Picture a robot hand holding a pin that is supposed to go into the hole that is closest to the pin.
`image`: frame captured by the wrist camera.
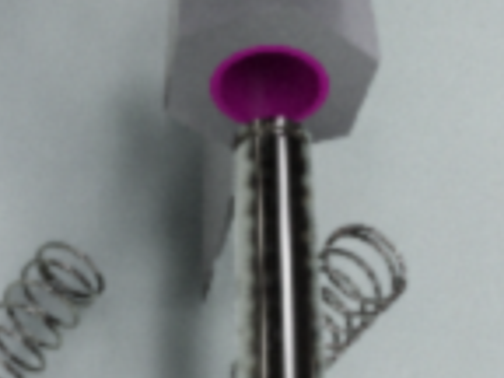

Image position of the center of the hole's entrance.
[269, 88]

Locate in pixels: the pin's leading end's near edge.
[270, 113]

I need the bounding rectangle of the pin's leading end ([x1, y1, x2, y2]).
[233, 114, 310, 159]

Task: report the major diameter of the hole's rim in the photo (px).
102

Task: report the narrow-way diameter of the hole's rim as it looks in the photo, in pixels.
70

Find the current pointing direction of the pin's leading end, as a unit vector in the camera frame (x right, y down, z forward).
[-0.01, -0.93, 0.36]

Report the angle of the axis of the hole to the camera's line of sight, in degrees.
46

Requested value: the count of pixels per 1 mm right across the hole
6.4

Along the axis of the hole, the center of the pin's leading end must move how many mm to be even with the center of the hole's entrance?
7.2 mm

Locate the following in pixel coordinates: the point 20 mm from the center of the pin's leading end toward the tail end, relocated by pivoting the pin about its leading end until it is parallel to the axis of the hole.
[276, 242]

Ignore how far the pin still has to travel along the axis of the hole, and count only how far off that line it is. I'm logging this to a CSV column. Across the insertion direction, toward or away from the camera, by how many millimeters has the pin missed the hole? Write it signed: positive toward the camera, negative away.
-3.8

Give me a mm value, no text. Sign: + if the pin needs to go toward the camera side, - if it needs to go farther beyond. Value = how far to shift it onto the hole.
3.8

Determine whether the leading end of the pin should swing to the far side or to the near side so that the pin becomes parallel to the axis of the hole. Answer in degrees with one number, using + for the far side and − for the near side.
4

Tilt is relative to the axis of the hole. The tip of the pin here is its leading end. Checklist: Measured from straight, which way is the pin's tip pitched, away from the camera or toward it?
The tip is pitched 4° toward the camera.

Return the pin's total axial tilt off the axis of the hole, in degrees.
4
